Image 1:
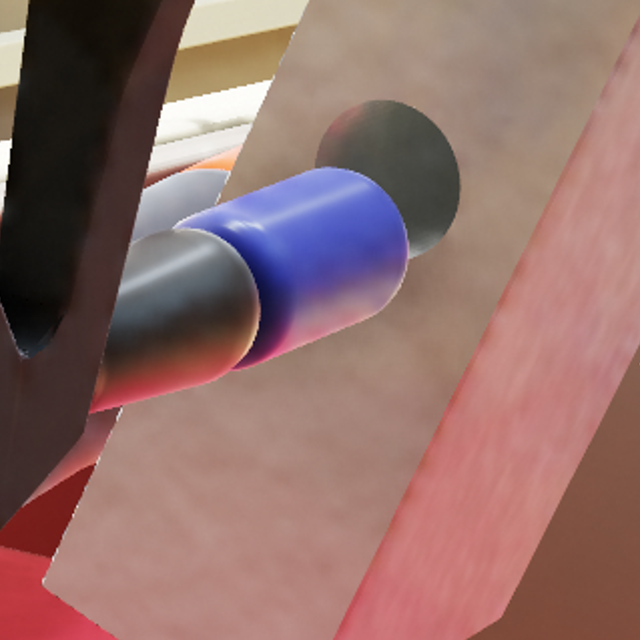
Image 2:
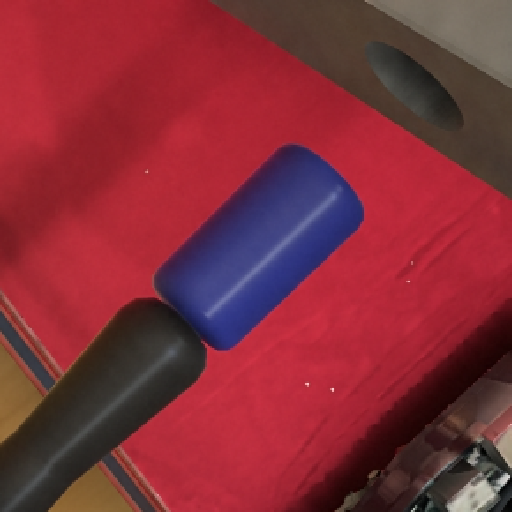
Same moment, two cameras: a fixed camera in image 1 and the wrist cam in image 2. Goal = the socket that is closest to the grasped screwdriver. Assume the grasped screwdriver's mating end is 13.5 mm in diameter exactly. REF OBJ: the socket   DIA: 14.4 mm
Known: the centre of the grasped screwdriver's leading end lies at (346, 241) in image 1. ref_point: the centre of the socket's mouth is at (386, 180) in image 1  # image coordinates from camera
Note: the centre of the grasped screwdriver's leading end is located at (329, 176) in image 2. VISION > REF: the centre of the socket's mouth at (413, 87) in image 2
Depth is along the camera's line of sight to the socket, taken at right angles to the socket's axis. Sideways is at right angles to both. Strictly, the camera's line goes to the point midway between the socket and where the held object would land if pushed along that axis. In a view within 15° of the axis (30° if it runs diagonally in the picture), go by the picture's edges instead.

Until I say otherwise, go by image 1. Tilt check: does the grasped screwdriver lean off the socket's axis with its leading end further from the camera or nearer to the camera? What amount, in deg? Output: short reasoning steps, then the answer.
If it were straight, the grasped screwdriver would be seen about 29° from end-on
It's seen about 30° from end-on
Its back end leans 30 - 29 = 1° further from the camera, so its leading end points nearer to the camera
So: nearer, 1°
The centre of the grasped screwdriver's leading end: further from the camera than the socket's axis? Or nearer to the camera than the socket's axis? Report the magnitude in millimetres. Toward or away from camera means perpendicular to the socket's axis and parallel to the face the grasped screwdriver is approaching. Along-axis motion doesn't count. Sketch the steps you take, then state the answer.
Image 1: leading end at (346, 241), socket at (386, 180)
Image 2: leading end at (329, 176), socket at (413, 87)
Let g be the gap along the axis, d the offset away from image 1's camera, and s the offset downward in image 1
s ≈ 3.6 mm
In image 1 it looks 5.1 mm out along the axis: 0.48 g + 0.88 d - 0.01 s = 5.1
In image 2 it looks 13.1 mm out along the axis: 0.96 g - 0.05 d + 0.29 s = 13.1
Solving: g = 12.5 mm, d = -1.0 mm
So: nearer, 1.0 mm
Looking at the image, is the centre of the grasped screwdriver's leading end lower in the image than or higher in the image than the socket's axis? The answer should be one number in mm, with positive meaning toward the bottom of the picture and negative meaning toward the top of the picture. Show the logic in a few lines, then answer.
Leading end at (346, 241), socket at (386, 180)
Gap along the axis ≈ 12.6 mm
Pushed straight in, it lands at (410, 214)
Its miss has a component of 41.2 px toward the bottom of the picture
Scale that way ≈ 11.3 px/mm
Offset = 41.2 / 11.3 = 3.6 mm
So: +3.6
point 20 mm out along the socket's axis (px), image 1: (282, 220)
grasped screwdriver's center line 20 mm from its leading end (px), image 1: (232, 287)
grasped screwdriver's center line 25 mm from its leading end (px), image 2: (176, 328)
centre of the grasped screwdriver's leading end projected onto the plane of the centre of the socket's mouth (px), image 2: (407, 95)
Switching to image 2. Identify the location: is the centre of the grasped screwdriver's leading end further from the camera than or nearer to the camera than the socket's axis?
further
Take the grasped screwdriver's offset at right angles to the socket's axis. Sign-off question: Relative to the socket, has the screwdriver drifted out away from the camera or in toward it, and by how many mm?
Out away from the camera, 3.8 mm
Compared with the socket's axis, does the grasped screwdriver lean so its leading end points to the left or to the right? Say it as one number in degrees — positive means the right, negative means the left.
+1
